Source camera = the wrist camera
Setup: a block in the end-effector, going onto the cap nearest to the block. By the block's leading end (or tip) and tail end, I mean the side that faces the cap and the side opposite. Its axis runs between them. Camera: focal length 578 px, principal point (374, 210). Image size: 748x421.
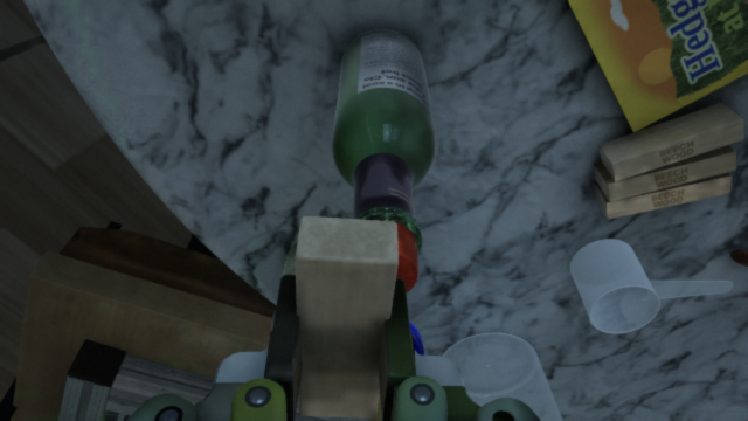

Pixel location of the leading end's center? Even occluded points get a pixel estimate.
(344, 307)

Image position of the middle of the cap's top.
(385, 276)

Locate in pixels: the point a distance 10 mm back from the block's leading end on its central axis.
(343, 334)

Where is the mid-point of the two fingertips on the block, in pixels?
(343, 297)

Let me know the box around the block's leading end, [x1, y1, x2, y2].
[301, 214, 397, 377]

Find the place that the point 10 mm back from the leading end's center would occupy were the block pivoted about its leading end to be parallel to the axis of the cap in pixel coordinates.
(342, 332)

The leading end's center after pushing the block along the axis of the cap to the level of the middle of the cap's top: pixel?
(347, 258)

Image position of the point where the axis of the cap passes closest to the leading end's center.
(386, 325)

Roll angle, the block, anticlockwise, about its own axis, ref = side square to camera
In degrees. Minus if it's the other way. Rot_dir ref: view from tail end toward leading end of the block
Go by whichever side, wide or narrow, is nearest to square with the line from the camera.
-1

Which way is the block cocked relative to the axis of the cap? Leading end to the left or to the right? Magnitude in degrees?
1 degree left

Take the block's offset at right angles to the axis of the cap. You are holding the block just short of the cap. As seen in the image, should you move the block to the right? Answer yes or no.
Yes

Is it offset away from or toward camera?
Toward

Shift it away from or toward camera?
Away

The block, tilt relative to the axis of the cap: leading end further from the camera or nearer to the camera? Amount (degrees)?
5 degrees nearer

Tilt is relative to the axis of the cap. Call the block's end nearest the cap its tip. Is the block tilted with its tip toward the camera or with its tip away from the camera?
It's tilted 5° with its tip toward the camera.
